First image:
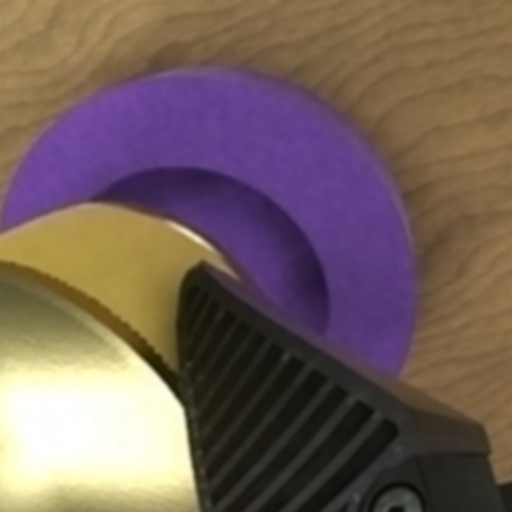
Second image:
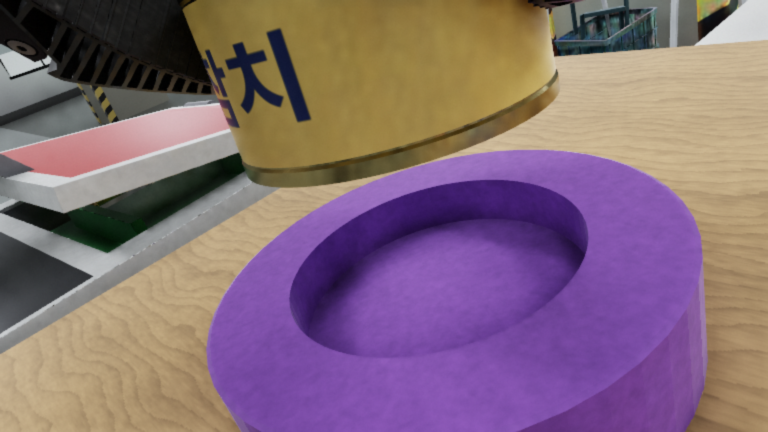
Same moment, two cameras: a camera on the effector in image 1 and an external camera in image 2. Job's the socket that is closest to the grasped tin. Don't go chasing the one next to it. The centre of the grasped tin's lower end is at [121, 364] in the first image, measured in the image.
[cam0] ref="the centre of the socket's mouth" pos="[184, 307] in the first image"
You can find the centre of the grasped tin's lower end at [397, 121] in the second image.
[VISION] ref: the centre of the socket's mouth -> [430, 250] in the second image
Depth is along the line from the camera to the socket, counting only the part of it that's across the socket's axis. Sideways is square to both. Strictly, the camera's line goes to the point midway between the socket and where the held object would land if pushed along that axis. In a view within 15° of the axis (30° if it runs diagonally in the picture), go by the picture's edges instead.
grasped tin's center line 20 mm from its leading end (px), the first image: [72, 410]
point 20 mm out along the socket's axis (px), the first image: [157, 344]
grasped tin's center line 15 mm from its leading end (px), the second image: [380, 58]
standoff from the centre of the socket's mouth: 34 mm
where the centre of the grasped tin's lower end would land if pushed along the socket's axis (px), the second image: [434, 242]
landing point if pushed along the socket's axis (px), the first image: [174, 297]
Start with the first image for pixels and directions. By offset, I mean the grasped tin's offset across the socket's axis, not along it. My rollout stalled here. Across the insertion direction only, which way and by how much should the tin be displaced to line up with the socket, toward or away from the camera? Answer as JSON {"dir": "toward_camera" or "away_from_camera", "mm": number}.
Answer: {"dir": "away_from_camera", "mm": 1}
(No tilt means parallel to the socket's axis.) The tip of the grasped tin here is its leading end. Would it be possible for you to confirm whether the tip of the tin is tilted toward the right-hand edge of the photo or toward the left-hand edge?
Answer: It is tilted toward the right-hand edge.
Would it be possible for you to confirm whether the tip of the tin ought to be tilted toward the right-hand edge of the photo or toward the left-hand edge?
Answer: It ought to be tilted toward the left-hand edge.
